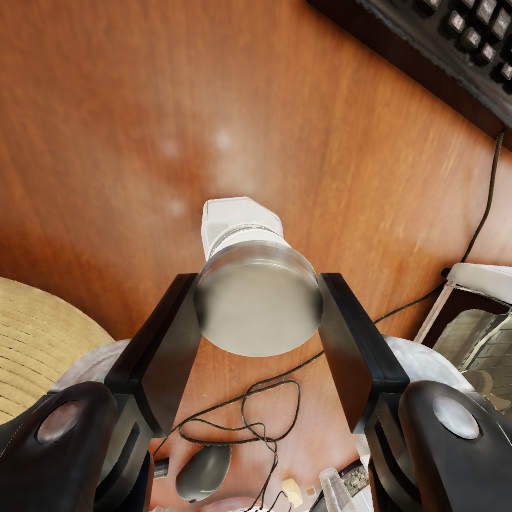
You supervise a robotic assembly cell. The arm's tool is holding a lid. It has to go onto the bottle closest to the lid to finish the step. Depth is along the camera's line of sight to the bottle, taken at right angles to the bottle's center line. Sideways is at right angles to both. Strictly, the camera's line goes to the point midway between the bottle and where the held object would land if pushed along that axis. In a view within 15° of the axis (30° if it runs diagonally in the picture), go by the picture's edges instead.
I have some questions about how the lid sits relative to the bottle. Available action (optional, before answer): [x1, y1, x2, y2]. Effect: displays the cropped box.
[170, 150, 370, 350]
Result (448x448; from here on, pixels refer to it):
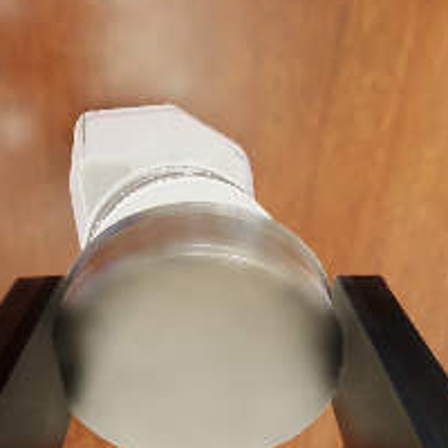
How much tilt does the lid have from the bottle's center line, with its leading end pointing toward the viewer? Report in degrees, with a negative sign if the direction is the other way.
2.0
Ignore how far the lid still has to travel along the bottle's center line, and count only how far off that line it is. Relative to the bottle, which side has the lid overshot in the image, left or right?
Left
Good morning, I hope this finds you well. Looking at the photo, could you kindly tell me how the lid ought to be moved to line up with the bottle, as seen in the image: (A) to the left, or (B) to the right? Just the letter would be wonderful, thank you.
B
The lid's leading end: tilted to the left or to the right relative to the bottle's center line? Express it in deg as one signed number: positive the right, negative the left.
14.6
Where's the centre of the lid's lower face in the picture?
(196, 320)
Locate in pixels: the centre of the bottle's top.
(190, 284)
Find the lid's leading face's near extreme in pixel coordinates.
(144, 206)
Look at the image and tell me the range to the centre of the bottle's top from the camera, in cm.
8.7 cm
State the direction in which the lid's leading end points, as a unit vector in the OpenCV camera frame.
[0.01, -0.49, 0.87]
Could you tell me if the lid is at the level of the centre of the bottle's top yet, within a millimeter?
No
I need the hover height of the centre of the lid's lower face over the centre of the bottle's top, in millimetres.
11.7
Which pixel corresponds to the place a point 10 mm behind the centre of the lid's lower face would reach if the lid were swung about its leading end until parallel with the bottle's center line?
(211, 357)
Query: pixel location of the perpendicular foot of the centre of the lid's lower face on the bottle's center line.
(205, 316)
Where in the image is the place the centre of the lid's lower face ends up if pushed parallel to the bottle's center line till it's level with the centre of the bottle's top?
(182, 287)
